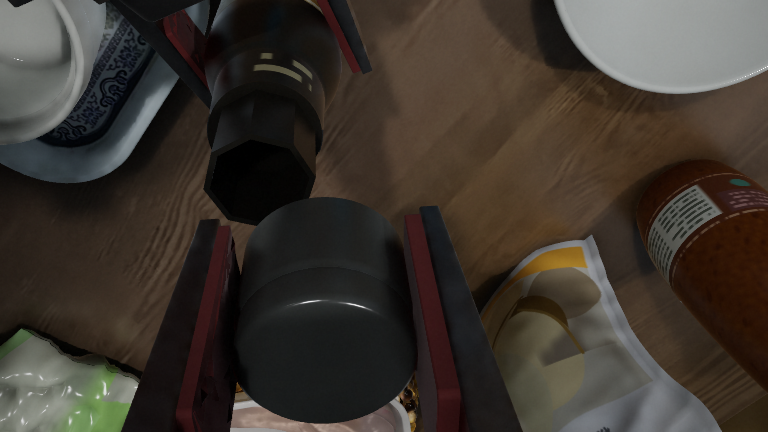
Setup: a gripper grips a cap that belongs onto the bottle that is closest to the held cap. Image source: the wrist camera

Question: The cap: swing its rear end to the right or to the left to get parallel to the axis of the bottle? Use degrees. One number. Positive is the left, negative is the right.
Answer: -1
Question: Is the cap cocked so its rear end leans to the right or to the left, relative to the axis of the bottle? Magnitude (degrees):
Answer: Left, 1°
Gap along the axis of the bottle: 30 mm
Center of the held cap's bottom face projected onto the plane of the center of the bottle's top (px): x=322, y=182
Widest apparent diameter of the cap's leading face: 161 px
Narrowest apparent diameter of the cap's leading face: 125 px
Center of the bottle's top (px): x=259, y=183
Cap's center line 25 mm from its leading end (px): x=325, y=360
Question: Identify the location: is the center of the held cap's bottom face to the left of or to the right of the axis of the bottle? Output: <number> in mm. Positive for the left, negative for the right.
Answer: -14
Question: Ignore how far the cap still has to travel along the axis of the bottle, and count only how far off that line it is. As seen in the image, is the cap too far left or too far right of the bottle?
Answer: Too far right
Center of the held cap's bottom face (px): x=325, y=264
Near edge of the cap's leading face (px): x=331, y=197
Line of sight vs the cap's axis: 39°
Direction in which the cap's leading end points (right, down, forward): [-0.08, -0.57, 0.82]
